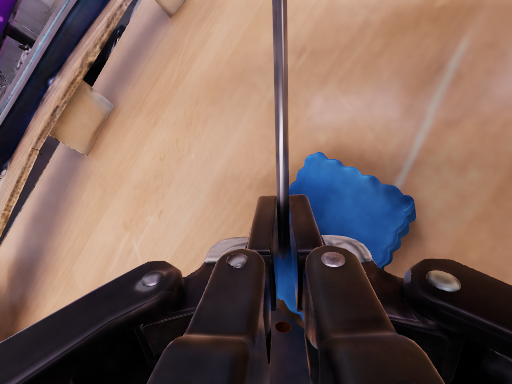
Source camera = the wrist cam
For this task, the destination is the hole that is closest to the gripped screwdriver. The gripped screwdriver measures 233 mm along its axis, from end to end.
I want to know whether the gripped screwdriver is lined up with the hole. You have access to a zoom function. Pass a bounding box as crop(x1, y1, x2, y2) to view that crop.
crop(180, 184, 380, 384)
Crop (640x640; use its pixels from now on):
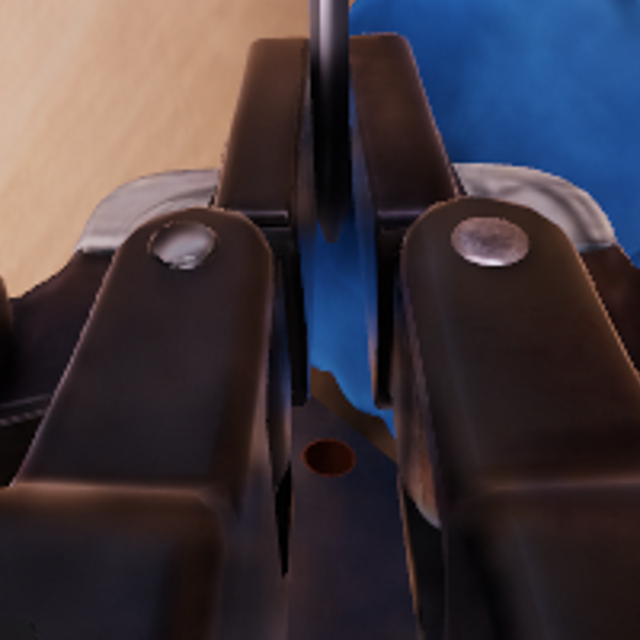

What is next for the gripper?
Tilt the gripped screwdriver's rear end 3° to the right and 5° further from the camera, pivoting on its leading end. Move the gripped screwdriver 2.0 mm nearer to the camera. Then push it straight in.
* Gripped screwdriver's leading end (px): x=332, y=239
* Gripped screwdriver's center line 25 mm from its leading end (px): x=325, y=43
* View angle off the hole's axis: 51°
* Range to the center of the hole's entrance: 11.2 cm
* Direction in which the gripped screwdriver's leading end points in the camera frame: [0.06, 0.96, 0.26]
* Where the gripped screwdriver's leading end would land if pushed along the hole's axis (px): x=327, y=445
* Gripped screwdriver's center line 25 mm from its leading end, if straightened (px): x=336, y=39
